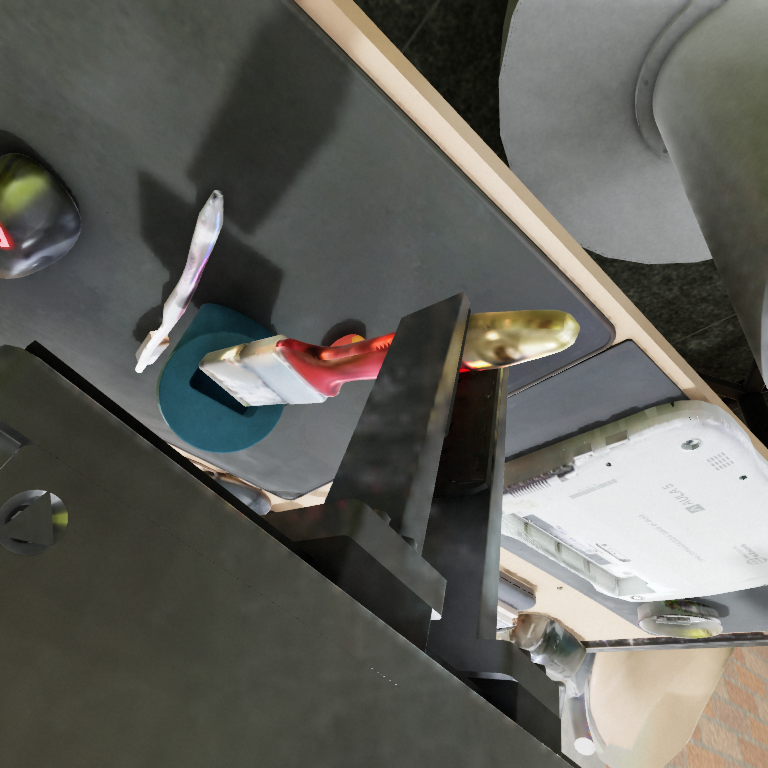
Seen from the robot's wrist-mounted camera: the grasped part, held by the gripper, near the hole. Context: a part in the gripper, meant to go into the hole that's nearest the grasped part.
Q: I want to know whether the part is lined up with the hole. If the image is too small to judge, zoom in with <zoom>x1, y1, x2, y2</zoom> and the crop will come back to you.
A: <zoom>120, 250, 430, 560</zoom>
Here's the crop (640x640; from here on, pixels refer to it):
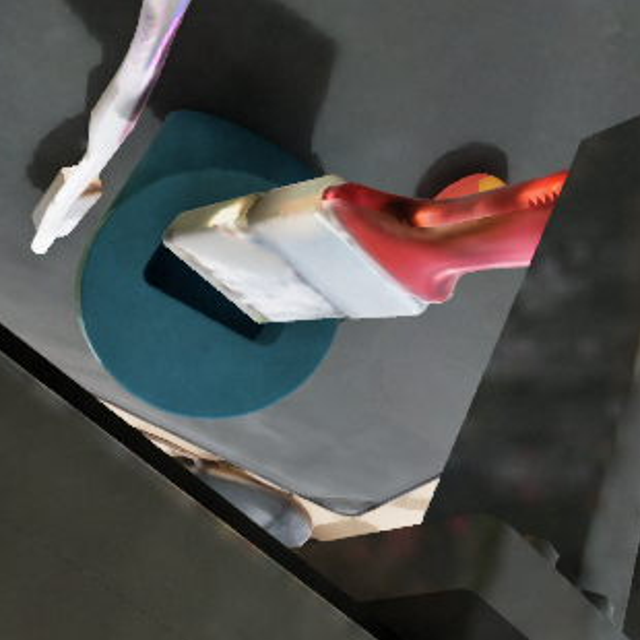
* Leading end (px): x=218, y=269
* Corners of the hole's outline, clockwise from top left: x=166, y=233, x=295, y=308, x=270, y=351, x=137, y=278
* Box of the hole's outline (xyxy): [137, 233, 295, 351]
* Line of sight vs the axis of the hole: 9.3 degrees
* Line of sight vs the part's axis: 27.2 degrees
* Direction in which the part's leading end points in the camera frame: [-0.71, 0.07, 0.70]
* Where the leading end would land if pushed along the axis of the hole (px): x=214, y=270

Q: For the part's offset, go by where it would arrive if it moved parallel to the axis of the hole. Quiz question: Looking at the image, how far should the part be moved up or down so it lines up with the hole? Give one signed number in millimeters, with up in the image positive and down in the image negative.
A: -6.6 mm

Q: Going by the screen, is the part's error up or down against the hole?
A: The error is up on the screen.

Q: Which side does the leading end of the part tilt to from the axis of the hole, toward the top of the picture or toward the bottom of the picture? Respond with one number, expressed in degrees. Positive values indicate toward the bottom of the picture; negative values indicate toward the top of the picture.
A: 4.1

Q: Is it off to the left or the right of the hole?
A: left

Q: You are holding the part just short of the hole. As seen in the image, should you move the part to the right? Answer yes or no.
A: Yes

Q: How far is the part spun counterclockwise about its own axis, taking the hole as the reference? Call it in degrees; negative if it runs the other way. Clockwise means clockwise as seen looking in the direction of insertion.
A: -8.3

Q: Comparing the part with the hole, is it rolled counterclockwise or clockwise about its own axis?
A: Clockwise

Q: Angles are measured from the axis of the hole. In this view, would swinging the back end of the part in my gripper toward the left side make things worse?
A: No

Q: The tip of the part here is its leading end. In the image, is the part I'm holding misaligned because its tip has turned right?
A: No
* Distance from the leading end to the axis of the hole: 6.7 mm
